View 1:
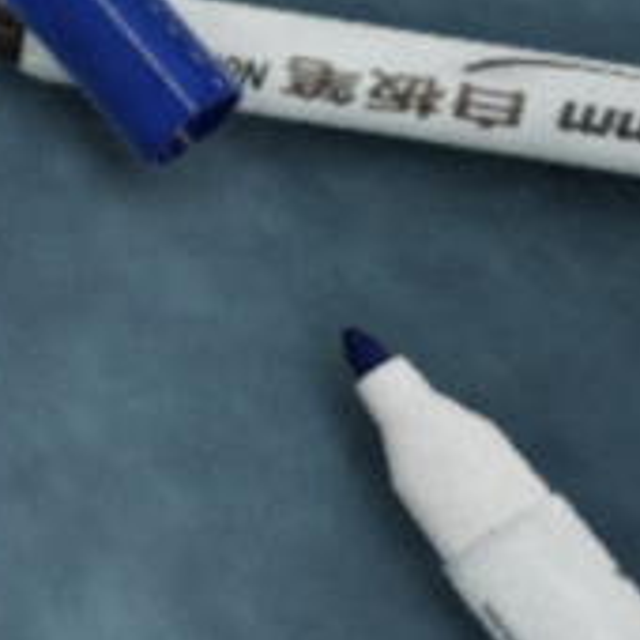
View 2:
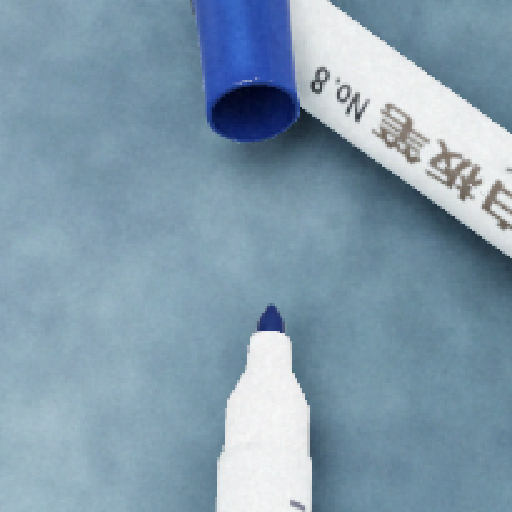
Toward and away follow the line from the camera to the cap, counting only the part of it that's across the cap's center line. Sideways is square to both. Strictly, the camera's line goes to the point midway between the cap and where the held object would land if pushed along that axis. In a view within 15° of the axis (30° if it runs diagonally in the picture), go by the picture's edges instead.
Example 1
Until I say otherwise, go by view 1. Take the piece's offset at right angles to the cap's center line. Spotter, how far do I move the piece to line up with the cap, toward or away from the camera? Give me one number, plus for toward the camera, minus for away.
+3 mm
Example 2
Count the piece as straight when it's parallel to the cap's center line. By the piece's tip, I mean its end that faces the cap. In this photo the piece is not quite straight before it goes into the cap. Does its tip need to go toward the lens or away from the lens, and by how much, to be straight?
Toward the lens, 10°
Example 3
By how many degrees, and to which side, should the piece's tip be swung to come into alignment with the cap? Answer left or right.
3 degrees, left
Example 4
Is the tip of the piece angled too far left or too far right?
Too far right
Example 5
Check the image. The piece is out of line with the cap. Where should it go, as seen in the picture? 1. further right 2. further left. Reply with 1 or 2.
1
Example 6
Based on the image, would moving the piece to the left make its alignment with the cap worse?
Yes
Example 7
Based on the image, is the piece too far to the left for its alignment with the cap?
Yes
